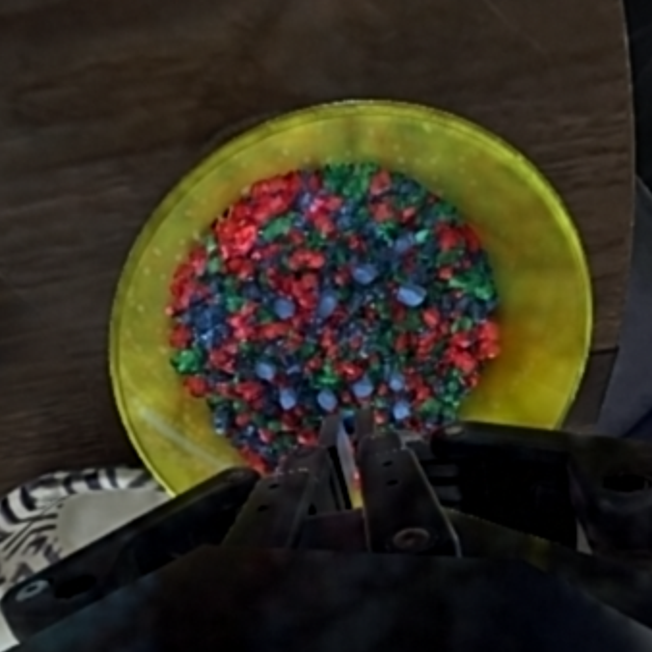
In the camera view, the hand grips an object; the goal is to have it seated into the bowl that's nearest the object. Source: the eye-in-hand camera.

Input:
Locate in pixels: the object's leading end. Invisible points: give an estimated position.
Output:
(350, 419)
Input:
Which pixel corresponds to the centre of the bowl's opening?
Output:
(363, 397)
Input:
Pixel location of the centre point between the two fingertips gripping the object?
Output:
(354, 435)
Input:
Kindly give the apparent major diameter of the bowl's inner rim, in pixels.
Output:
474 px
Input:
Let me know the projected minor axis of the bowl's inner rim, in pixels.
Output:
424 px
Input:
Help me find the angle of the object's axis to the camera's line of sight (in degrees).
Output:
40°
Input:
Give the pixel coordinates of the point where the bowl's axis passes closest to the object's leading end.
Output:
(368, 409)
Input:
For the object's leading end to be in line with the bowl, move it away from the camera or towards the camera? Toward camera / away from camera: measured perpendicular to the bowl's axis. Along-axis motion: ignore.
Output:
towards
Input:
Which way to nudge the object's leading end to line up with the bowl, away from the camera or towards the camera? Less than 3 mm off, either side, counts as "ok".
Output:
ok
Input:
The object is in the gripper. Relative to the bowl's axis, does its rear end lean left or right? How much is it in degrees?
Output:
Unclear from this view: somewhere between 32° left and 3° right. A closer look or another angle would help.
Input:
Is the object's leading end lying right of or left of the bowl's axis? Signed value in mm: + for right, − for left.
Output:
-7.2
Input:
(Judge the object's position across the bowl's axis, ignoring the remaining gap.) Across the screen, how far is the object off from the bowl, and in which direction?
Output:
7.2 mm to the left
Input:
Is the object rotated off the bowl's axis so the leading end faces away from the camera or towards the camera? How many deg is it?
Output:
Hard to tell from this view: somewhere between 15° towards and 20° away. A closer look or another angle would help.
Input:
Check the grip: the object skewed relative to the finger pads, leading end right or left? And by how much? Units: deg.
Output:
Hard to tell from this view: somewhere between 26° left and 8° right. A closer look or another angle would help.
